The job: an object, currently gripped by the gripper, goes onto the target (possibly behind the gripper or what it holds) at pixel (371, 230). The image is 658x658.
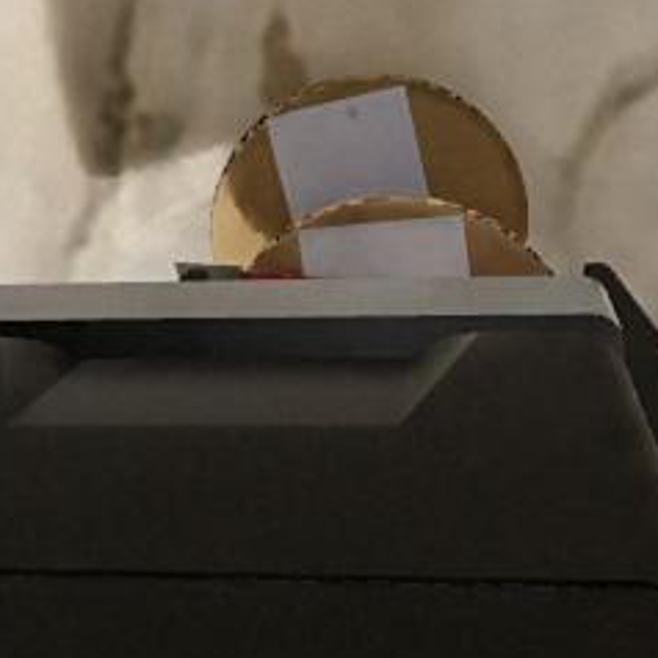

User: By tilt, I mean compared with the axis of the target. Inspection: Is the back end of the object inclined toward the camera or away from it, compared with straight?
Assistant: The back end is inclined 13° toward the camera.
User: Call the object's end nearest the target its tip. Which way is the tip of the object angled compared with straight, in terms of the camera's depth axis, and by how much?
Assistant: Away from the camera, 13°
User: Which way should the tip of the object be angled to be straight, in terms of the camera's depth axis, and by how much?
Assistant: Toward the camera, 13°
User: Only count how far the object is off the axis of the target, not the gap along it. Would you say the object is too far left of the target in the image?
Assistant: Yes
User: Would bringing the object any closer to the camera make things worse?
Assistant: No
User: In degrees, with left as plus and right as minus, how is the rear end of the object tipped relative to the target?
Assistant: +8°
